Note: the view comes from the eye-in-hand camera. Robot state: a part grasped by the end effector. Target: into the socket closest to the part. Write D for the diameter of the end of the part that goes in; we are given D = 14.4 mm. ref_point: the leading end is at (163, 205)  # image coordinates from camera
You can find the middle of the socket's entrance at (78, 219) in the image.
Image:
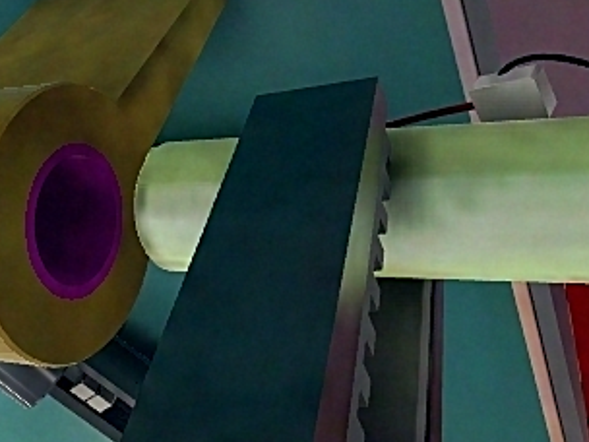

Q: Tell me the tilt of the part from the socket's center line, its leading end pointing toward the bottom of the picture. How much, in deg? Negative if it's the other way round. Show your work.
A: Leading end at (163, 205)
30 mm back along its center line: (422, 201)
If it were straight, that would be at (422, 204)
The difference has a component of 3.0 px toward the top of the picture
At about 10.46 px/mm, that's 3.0 / 10.46 = 0.3 mm
Its rear end leans asin(0.3 / 30) = 1° that way, so its leading end points toward the bottom of the picture
Answer: 1
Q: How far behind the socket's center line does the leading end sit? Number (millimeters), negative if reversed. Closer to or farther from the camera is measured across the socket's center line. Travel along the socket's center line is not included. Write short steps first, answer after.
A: Leading end at (163, 205), socket at (78, 219)
Gap along the axis ≈ 10.1 mm
Pushed straight in, it lands at (94, 205)
Its miss has a component of 15.7 px away from the viewer
Scale that way ≈ 5.2 px/mm
Offset = 15.7 / 5.2 = 3.0 mm
Answer: 3.0
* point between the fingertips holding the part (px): (352, 195)
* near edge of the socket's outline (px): (34, 219)
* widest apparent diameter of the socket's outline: 131 px
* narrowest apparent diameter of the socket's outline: 81 px
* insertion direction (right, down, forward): [-0.87, 0.10, 0.49]
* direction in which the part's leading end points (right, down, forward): [-0.87, 0.11, 0.48]
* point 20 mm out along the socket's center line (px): (226, 220)
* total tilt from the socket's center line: 1°
